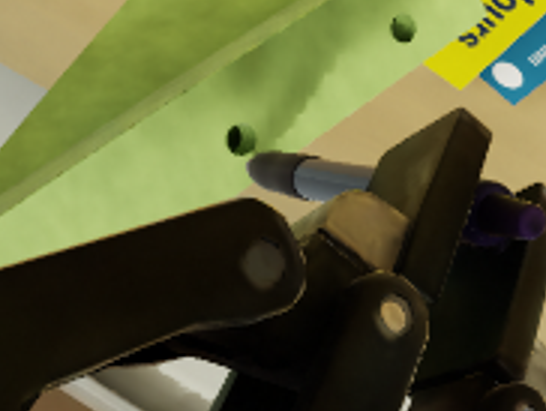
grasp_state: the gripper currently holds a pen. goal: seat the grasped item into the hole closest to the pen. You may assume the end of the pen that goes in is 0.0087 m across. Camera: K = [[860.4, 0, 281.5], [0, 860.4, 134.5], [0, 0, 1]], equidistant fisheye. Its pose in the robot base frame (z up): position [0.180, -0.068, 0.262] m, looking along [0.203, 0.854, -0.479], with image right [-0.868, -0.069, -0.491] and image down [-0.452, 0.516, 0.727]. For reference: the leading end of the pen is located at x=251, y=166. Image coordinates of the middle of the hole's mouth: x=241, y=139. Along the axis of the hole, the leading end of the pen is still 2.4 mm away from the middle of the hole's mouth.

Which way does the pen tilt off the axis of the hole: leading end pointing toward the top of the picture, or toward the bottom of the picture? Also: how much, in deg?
1° down

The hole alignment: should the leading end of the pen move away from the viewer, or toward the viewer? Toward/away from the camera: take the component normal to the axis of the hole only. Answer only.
toward

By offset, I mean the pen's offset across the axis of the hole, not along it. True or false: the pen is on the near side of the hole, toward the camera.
False

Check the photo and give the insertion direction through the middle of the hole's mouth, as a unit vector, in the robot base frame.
[0.56, 0.78, -0.28]

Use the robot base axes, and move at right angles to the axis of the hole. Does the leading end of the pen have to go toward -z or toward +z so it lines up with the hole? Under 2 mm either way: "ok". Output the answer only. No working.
-z

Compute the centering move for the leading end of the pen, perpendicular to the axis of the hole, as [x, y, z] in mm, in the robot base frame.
[4.9, -5.0, -4.0]

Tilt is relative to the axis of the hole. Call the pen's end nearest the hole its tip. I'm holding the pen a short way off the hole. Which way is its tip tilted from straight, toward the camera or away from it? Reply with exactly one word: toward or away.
away

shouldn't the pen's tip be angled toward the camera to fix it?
yes

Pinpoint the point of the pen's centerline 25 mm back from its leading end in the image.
x=277, y=171

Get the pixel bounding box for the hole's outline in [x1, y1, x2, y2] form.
[226, 123, 256, 155]

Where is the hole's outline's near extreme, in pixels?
x=226, y=136

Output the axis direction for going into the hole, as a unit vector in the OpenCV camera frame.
[-0.40, -0.05, 0.92]

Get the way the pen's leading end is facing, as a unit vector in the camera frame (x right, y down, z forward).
[-0.31, -0.02, 0.95]

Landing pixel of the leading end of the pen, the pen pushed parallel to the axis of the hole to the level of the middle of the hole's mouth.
x=248, y=165

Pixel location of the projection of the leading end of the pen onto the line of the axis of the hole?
x=244, y=140

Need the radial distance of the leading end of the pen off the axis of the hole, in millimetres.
8.1

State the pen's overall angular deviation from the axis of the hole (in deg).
6
